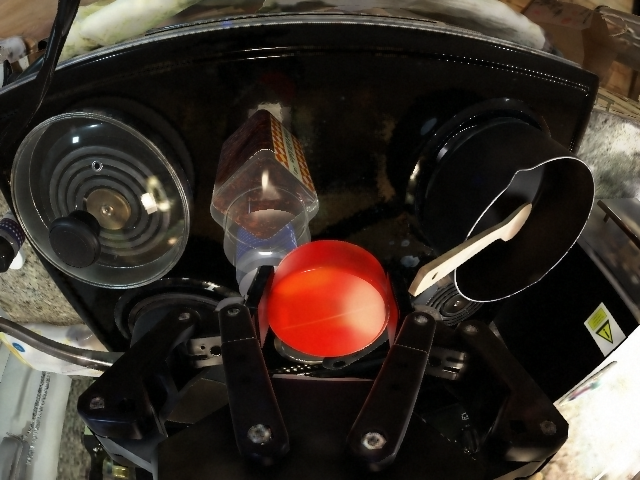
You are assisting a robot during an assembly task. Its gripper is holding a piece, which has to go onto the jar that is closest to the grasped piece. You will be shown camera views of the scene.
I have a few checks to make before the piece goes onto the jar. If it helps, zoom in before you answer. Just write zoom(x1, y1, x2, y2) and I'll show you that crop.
zoom(190, 60, 490, 360)
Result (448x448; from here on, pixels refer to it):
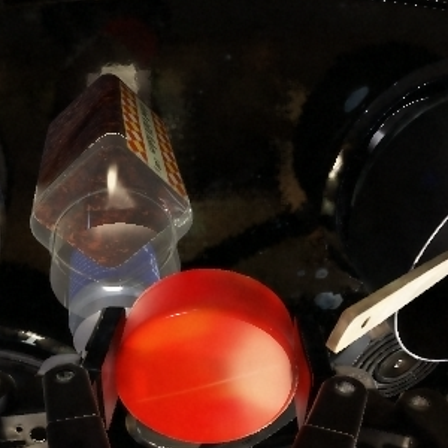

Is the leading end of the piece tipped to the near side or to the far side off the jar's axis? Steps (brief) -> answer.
If it were straight, the piece would be seen about 51° from end-on
It's seen about 37° from end-on
Its tail end leans 51 - 37 = 14° to the near side, so its leading end points to the far side
Answer: far side

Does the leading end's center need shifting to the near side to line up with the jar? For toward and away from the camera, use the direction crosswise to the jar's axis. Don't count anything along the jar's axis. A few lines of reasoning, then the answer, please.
Leading end at x=208, y=340, jar at x=115, y=277
Gap along the axis ≈ 36.6 mm
Pushed straight on, it lands at x=189, y=269
Its miss has a component of 5.3 px to the far side
Scale that way ≈ 1.95 px/mm
Offset = 5.3 / 1.95 = 2.7 mm
Answer: yes

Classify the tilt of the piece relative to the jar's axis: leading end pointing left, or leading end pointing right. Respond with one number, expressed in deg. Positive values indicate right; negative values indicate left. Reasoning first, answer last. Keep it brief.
Leading end at x=208, y=340
20 mm back along its center line: x=206, y=380
If it were straight, that would be at x=222, y=388
The difference has a component of 14.6 px left
At about 3.29 px/mm, that's 14.6 / 3.29 = 4.4 mm
Its tail end leans asin(4.4 / 20) = 13° that way, so its leading end points right
Answer: 13

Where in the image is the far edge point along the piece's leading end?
x=212, y=401

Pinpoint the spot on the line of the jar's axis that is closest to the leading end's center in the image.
x=123, y=351
